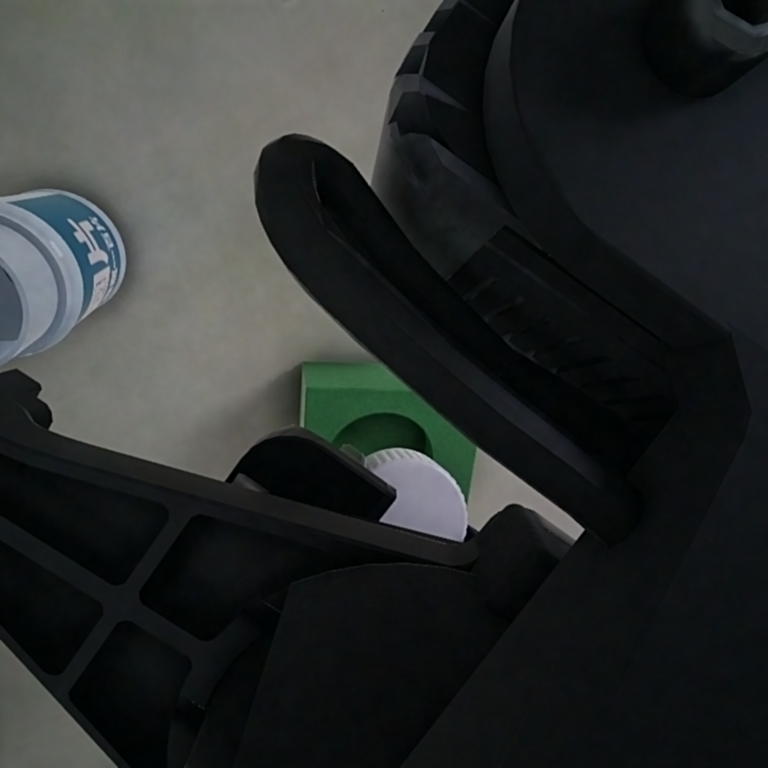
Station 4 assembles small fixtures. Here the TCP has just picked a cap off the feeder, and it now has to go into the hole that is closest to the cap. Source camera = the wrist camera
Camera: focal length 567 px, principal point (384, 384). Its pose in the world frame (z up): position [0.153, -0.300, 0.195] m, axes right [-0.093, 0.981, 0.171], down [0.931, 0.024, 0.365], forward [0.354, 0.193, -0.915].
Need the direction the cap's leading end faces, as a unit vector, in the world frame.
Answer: [0.34, 0.05, -0.94]
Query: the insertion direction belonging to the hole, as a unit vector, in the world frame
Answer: [0.00, 0.00, -1.00]
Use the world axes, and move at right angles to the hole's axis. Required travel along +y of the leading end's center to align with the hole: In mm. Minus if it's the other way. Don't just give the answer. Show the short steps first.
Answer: Move right ≈ 0.0 mm, along [-0.37, 0.93, 0.00]
Move to the far side ≈ -0.4 mm, along [0.93, 0.37, 0.00]
y: 0.0 × 0.93 + -0.4 × 0.37 = -0.1 mm
=> -0.1
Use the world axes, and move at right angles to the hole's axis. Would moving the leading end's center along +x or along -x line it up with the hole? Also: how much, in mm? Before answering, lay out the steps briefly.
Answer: Move right ≈ 0.0 mm, along [-0.37, 0.93, 0.00]
Move to the far side ≈ -0.4 mm, along [0.93, 0.37, 0.00]
x: 0.0 × -0.37 + -0.4 × 0.93 = -0.4 mm
=> -x, 0.4 mm
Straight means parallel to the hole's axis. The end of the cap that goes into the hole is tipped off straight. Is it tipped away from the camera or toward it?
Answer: away
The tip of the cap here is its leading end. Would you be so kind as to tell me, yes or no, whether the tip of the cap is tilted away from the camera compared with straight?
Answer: Yes
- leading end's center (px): (395, 506)
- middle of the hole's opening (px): (380, 462)
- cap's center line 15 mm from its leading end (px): (403, 519)
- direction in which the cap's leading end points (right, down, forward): [-0.14, -0.03, 0.99]
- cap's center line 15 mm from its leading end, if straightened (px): (405, 536)
